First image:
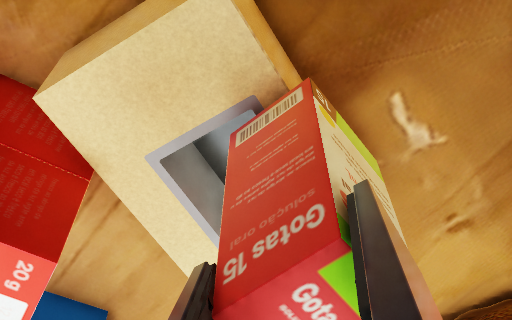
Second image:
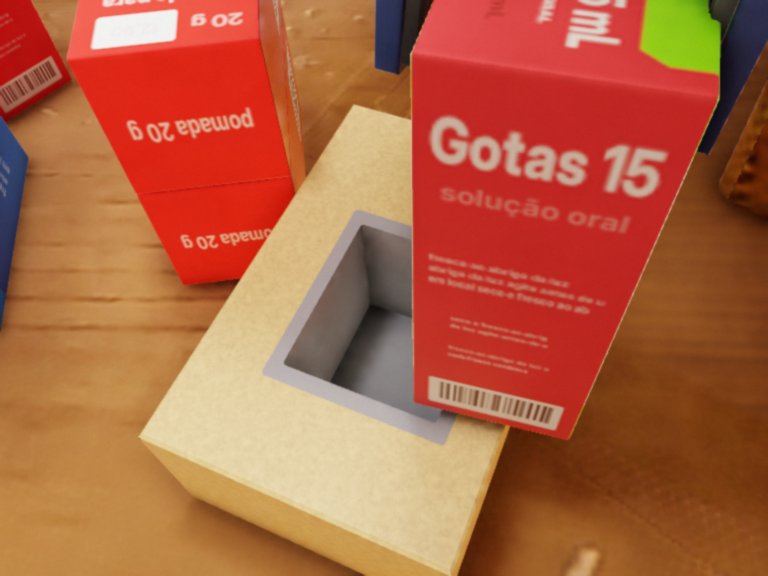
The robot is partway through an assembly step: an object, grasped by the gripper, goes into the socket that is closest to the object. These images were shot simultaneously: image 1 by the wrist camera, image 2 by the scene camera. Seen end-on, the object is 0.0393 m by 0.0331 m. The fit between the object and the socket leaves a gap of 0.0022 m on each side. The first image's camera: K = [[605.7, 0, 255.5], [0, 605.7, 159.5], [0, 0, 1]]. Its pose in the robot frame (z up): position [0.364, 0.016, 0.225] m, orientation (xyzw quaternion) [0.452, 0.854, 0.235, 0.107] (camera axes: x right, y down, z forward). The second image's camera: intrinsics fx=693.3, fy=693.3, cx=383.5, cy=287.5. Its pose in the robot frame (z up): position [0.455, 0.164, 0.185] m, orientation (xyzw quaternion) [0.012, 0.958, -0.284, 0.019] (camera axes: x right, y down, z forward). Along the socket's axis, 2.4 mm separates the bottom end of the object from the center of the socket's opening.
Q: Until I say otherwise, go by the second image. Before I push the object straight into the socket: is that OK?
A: No. Swing the object's tail end 2.6° toward the viewer, pivoting on its leading end. Turn it 7.5° clockwise, as seen from its tail end. Shift the object 26 mm to the left and 7 mm away from the viewer. Then slide it straight in.
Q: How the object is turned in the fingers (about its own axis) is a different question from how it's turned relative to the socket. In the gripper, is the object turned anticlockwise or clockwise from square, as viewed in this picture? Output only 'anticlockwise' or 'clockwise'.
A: anticlockwise
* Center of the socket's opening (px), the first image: (238, 181)
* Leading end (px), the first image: (304, 147)
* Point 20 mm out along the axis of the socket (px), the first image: (238, 214)
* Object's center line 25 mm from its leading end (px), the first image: (309, 185)
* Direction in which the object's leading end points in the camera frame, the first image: [0.01, -0.47, 0.88]
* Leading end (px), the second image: (506, 344)
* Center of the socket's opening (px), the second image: (395, 314)
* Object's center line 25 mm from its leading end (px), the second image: (519, 278)
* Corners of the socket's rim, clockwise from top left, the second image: (361, 223), (500, 268), (435, 423), (282, 364)
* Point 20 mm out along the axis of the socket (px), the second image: (392, 266)
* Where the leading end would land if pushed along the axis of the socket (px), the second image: (504, 349)
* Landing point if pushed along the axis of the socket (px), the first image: (303, 144)
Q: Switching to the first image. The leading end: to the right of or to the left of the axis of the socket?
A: Right
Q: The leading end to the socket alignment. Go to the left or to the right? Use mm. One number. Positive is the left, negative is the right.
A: 24
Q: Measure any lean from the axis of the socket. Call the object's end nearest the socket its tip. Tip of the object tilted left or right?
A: Right
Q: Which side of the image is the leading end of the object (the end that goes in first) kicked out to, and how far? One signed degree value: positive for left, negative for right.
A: -1.8°
